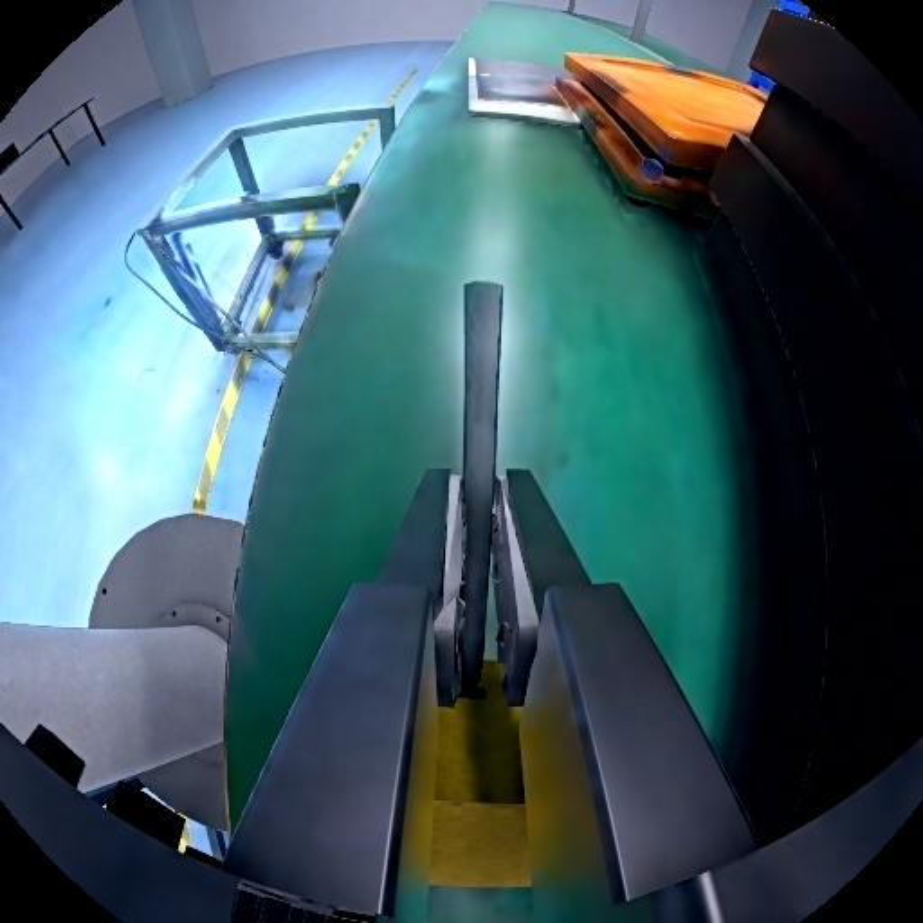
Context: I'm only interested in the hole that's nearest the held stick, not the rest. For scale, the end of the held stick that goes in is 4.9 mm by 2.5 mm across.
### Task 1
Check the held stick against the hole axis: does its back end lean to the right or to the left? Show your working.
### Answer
Leading end at [470, 691]
50 mm back along its center line: [479, 454]
If it were straight, that would be at [503, 457]
The difference has a component of 24.7 px to the left
At about 5.76 px/mm, that's 24.7 / 5.76 = 4.3 mm
Its back end leans asin(4.3 / 50) = 5° that way, so its leading end points to the right
So: left

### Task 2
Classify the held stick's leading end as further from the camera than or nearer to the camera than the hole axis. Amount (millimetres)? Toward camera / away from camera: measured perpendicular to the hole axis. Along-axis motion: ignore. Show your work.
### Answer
Leading end at [470, 691], hole at [470, 692]
Gap along the axis ≈ 0.4 mm
Pushed straight in, it lands at [469, 692]
Its miss has a component of 0.4 px nearer to the camera
Scale that way ≈ 2.89 px/mm
Offset = 0.4 / 2.89 = 0.1 mm
So: nearer, 0.1 mm

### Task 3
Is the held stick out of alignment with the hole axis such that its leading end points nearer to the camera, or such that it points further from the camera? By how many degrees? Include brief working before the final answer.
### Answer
If it were straight, the held stick would be seen about 50° from end-on
It's seen about 51° from end-on
Its back end leans 51 - 50 = 1° further from the camera, so its leading end points nearer to the camera
So: nearer, 1°
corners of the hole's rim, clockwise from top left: [454, 684], [485, 687], [486, 699], [453, 697]
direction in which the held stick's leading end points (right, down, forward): [-0.03, 1.00, 0.09]
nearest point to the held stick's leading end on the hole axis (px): [470, 691]
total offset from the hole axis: 0.1 mm
